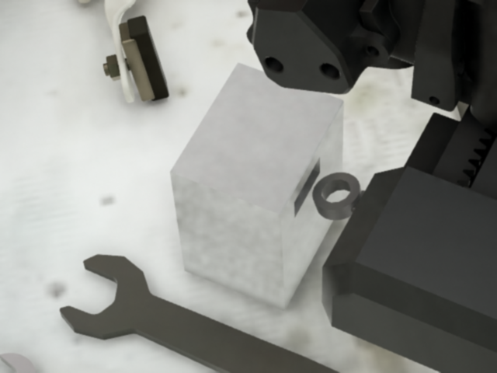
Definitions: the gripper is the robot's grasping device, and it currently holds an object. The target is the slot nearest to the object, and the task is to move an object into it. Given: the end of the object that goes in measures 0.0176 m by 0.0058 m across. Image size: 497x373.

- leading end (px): [316, 191]
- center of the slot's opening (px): [307, 187]
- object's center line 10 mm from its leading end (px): [341, 196]
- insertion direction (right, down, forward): [-0.90, -0.34, 0.28]
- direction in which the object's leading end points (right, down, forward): [-0.84, -0.18, 0.50]
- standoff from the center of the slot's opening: 3.9 mm
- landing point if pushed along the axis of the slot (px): [306, 187]
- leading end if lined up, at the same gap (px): [317, 190]

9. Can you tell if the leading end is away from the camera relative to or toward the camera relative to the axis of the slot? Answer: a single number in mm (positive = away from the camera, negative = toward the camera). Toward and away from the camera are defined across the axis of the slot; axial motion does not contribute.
-0.3

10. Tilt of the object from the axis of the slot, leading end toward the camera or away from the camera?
away

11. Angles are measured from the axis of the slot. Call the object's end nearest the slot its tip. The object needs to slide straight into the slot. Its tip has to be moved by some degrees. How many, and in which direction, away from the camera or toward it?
14 degrees, toward the camera.

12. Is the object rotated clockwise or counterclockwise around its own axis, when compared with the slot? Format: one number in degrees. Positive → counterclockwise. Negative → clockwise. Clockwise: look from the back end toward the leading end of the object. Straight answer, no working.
-1
